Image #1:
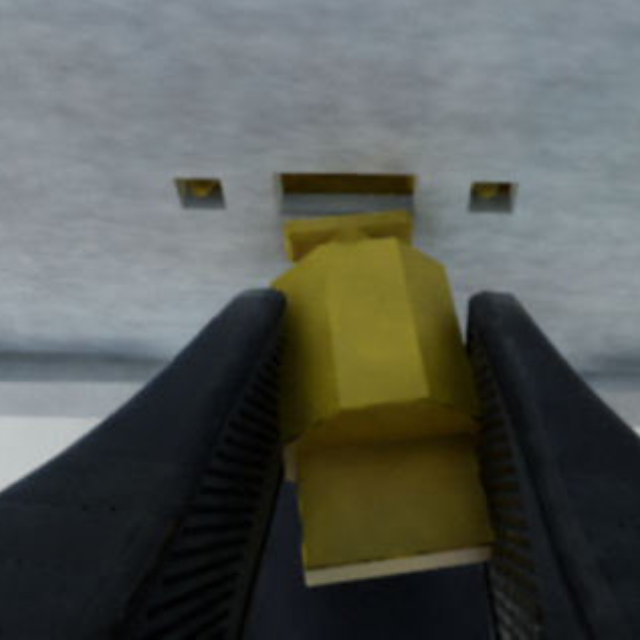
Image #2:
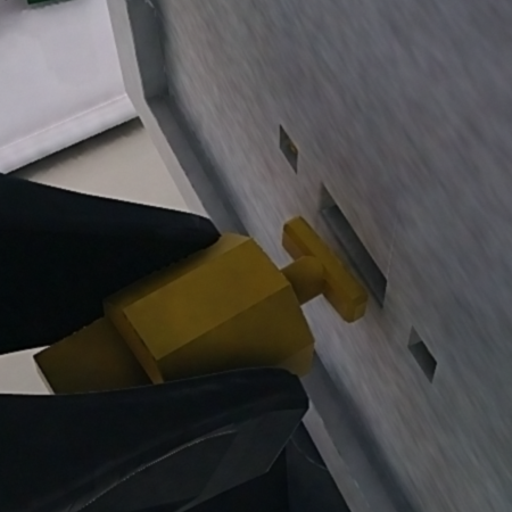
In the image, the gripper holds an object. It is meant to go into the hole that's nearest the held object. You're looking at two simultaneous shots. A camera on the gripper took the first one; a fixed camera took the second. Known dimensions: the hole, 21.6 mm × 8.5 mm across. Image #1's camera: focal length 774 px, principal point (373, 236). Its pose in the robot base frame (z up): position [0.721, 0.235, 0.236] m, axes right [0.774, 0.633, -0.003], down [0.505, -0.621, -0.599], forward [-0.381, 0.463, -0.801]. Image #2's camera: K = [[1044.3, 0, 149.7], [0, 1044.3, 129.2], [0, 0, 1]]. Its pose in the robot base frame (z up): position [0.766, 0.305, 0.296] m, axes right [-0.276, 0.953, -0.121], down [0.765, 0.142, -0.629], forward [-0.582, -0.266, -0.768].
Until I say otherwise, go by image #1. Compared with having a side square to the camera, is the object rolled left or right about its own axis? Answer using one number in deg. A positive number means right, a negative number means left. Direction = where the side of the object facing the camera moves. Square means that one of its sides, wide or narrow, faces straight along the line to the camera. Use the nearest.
+5

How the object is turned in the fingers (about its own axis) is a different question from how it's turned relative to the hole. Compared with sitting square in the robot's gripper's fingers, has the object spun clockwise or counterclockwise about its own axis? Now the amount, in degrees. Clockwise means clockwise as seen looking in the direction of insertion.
1° clockwise

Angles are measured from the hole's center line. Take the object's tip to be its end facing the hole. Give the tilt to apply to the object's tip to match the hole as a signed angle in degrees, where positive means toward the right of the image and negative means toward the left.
+9°

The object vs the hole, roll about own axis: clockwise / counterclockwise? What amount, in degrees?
1° clockwise

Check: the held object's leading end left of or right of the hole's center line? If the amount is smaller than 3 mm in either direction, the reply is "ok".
ok

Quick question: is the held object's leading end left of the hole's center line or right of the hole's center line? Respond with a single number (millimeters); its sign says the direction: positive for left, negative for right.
-0.4

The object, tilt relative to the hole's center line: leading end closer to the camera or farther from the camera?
farther

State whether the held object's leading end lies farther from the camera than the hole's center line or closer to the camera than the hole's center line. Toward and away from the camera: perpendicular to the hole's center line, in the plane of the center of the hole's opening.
farther

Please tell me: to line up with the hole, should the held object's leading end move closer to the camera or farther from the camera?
closer
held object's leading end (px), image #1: (346, 225)
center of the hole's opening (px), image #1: (346, 196)
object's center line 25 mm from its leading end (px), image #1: (368, 360)
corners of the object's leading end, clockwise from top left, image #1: (282, 216), (409, 205), (407, 234), (285, 246)
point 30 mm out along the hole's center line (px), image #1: (336, 364)
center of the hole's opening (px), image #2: (349, 243)
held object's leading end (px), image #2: (333, 262)
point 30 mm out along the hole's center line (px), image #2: (188, 308)
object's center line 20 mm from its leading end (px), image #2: (237, 318)
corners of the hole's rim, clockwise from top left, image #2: (320, 182), (384, 278), (379, 307), (318, 211)
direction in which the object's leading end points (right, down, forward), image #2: [0.86, -0.43, 0.30]
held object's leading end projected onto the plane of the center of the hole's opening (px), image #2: (348, 256)
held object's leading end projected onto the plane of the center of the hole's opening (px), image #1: (347, 212)

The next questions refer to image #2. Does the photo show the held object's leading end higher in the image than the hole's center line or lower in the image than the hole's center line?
lower

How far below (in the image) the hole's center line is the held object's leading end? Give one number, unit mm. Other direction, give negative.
+2.0
